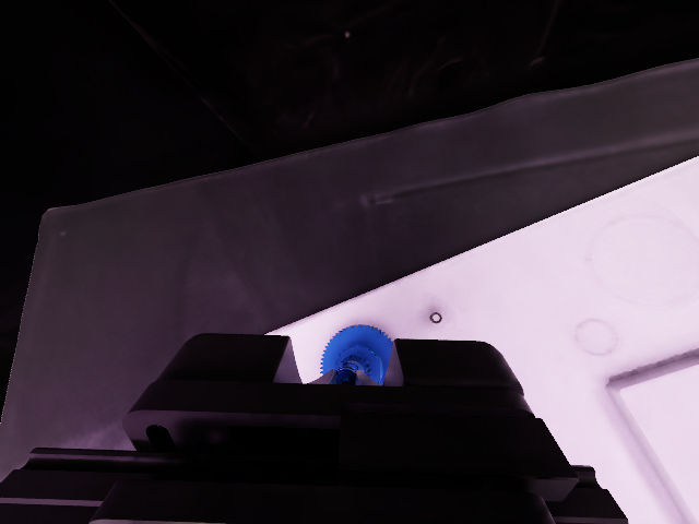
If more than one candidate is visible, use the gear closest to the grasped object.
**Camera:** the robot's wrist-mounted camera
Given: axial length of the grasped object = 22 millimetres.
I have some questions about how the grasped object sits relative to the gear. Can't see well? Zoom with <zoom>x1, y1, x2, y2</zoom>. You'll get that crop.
<zoom>290, 320, 400, 430</zoom>
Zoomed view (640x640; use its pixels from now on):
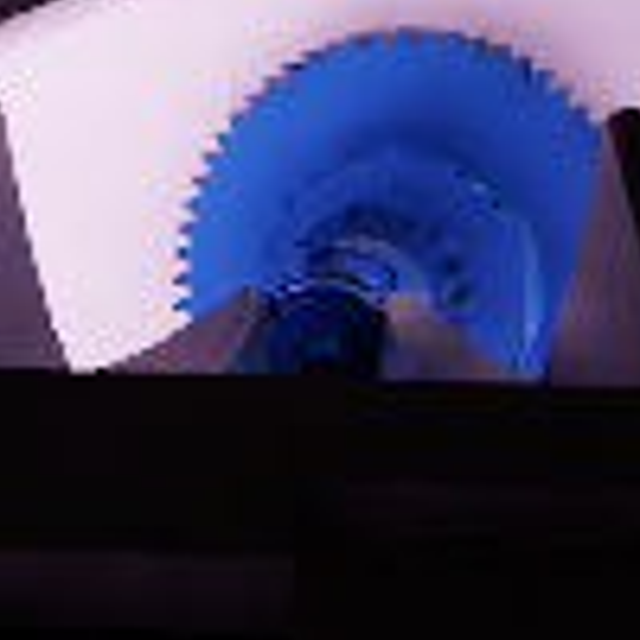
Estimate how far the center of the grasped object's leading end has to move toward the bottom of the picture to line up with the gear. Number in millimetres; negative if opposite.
-0.5
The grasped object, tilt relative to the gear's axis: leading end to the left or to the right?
Left
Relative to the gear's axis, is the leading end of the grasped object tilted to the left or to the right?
Left
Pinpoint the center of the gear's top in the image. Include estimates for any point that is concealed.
(344, 324)
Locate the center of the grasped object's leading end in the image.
(326, 340)
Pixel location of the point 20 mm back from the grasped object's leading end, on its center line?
(323, 365)
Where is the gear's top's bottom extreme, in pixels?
(344, 401)
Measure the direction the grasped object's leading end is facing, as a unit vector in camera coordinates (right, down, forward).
[0.01, 0.29, 0.96]
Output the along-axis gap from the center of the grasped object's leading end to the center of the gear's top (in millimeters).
7.2 mm
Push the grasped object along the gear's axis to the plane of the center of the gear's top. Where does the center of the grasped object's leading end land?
(343, 328)
